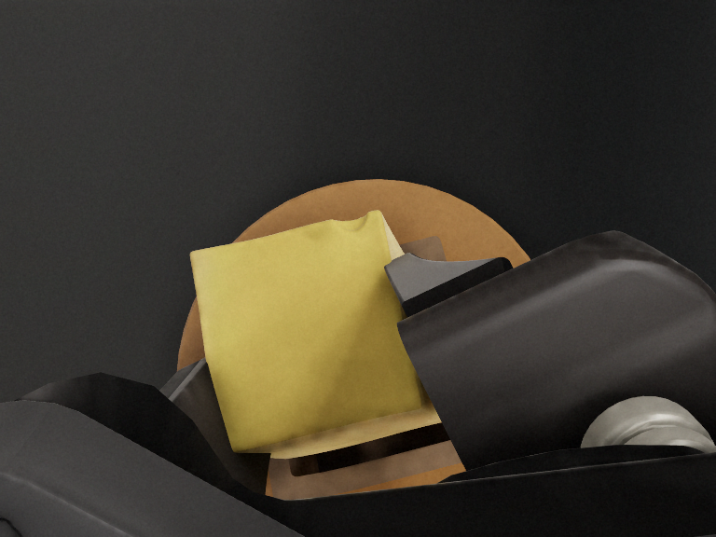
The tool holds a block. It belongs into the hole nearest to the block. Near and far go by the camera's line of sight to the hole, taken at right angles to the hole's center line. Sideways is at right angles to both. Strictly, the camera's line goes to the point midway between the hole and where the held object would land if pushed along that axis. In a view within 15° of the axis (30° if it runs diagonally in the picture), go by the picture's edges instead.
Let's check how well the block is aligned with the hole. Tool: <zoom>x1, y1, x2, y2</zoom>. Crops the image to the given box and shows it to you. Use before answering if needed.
<zoom>110, 97, 550, 537</zoom>
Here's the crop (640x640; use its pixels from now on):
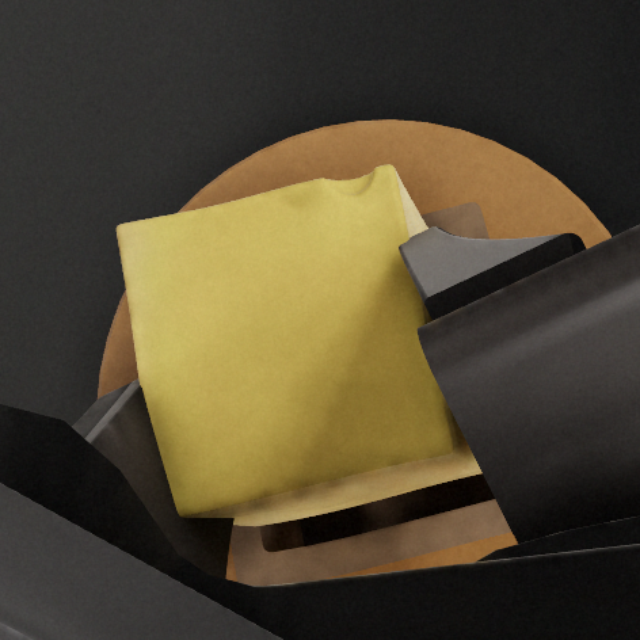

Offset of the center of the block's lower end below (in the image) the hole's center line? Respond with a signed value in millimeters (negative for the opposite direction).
0
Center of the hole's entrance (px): [362, 391]
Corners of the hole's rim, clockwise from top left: [217, 299], [456, 231], [524, 494], [265, 557]

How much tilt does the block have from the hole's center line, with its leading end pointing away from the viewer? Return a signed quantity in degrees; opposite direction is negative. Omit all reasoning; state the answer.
0.4

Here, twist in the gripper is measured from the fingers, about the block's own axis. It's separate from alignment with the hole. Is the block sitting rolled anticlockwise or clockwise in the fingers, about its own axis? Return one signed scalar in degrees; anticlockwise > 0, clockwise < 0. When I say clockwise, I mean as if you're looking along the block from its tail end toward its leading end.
-10.8

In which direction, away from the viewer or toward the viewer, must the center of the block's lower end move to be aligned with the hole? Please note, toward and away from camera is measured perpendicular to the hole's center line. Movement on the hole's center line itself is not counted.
Toward

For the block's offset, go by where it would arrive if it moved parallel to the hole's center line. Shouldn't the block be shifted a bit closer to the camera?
Yes
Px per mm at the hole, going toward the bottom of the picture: 7.2
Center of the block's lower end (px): [346, 379]
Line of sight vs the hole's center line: 15.0 degrees
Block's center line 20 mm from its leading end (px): [308, 356]
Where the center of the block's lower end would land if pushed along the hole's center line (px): [347, 379]
